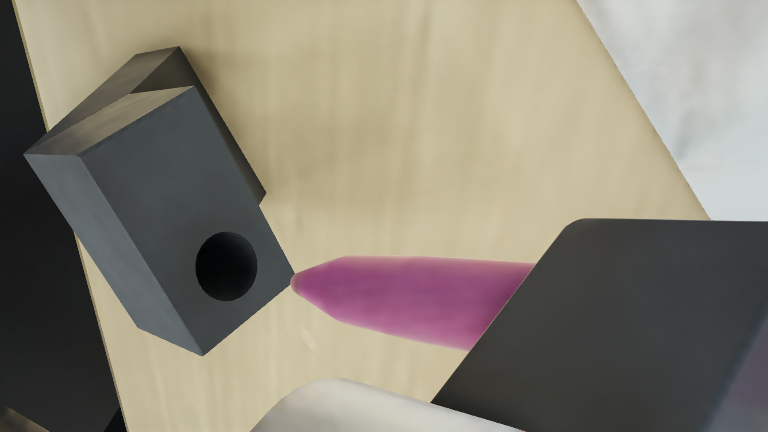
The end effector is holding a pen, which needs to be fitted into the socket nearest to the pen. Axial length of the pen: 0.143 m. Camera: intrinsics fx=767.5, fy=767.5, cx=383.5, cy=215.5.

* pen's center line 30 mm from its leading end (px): (432, 300)
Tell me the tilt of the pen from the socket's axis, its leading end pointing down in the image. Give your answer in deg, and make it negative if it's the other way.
3
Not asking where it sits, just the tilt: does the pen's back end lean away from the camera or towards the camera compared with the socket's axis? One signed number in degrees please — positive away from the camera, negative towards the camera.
-2
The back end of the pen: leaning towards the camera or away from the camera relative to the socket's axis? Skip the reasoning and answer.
towards
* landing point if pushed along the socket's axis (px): (230, 266)
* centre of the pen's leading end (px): (296, 282)
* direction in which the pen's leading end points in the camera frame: [-0.63, 0.00, 0.77]
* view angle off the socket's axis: 30°
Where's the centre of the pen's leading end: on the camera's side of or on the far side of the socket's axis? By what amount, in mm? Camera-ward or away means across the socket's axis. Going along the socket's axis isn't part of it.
far side, 0.6 mm
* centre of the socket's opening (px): (227, 266)
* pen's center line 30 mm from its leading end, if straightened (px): (435, 316)
